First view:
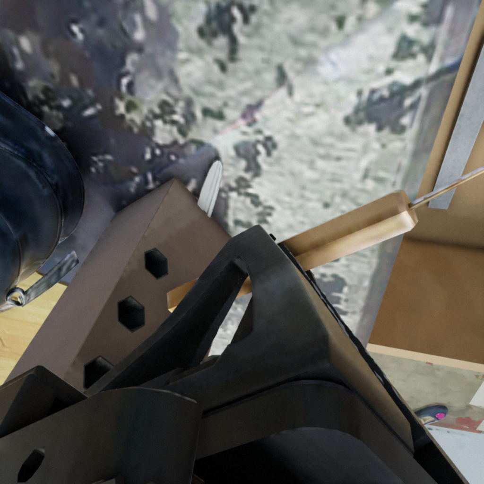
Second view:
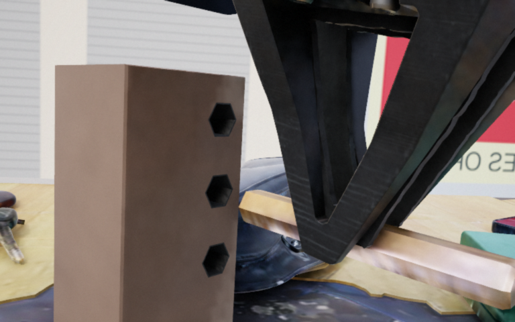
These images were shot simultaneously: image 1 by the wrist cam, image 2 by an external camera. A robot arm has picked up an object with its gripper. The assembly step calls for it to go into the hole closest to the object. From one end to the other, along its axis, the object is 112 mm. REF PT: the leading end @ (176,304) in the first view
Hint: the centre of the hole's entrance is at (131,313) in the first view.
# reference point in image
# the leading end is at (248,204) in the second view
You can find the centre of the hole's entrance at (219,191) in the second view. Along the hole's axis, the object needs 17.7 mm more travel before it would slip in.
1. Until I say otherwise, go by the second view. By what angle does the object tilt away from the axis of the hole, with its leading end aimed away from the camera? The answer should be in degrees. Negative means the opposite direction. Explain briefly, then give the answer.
If it were straight, the object would be seen about 48° from end-on
It's seen about 49° from end-on
Its rear end leans 49 - 48 = 1° further from the camera, so its leading end points nearer to the camera
Answer: -1

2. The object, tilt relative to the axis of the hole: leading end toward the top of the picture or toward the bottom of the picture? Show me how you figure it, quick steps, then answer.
Leading end at (248,204)
50 mm back along its center line: (394,248)
If it were straight, that would be at (395,241)
The difference has a component of 6.8 px toward the bottom of the picture
At about 4.08 px/mm, that's 6.8 / 4.08 = 1.7 mm
Its rear end leans asin(1.7 / 50) = 2° that way, so its leading end points toward the top of the picture
Answer: up

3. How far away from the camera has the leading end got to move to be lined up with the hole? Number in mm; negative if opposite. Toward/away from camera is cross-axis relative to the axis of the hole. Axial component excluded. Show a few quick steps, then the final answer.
The second view: leading end at (248,204), hole at (219,191)
The first view: leading end at (176,304), hole at (131,313)
Let g be the gap along the axis, d the offset away from the second view's camera, and s the offset downward in the second view
s ≈ 2.0 mm
In the second view it looks 10.0 mm out along the axis: 0.7 g + 0.71 d - 0.01 s = 10.0
In the first view it looks 2.6 mm across the axis (down is positive): -0.95 d - 0.32 s = 2.6
Solving: g = 17.8 mm, d = -3.4 mm
Answer: 3.4

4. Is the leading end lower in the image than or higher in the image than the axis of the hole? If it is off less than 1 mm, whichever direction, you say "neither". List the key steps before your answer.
Leading end at (248,204), hole at (219,191)
Gap along the axis ≈ 17.7 mm
Pushed straight in, it lands at (210,195)
Its miss has a component of 5.8 px toward the bottom of the picture
Scale that way ≈ 2.94 px/mm
Offset = 5.8 / 2.94 = 2.0 mm
Answer: lower
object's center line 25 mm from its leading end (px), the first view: (235,279)
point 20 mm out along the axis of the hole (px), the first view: (172,297)
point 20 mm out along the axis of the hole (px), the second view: (262,201)
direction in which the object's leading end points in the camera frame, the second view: [-0.73, -0.16, 0.66]
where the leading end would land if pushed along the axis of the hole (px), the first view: (140,318)

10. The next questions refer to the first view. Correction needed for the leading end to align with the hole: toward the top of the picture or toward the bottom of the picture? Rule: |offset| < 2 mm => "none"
up

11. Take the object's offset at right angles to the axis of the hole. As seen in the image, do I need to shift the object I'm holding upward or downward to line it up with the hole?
upward
